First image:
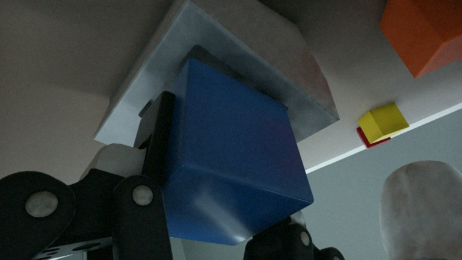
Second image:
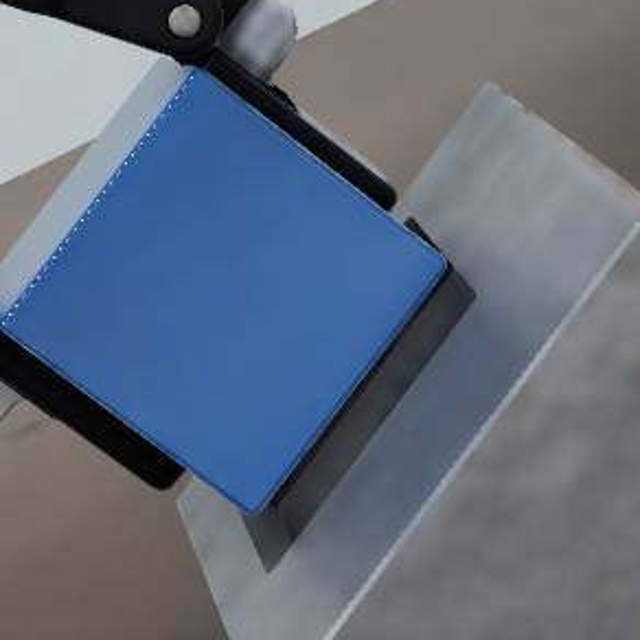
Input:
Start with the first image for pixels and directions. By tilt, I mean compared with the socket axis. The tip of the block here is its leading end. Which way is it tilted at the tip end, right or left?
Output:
left

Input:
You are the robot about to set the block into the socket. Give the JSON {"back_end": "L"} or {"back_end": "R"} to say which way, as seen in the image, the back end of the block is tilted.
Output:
{"back_end": "R"}

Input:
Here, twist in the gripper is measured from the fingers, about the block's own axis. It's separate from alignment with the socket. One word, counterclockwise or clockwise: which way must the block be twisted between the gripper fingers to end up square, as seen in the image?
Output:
clockwise

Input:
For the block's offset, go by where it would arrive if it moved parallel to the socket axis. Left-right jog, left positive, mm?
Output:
1.1 mm

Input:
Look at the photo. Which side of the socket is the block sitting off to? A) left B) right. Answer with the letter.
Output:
B

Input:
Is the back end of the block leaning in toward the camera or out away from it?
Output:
toward

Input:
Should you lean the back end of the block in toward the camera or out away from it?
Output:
away

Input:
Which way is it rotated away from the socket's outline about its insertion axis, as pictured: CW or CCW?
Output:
CCW
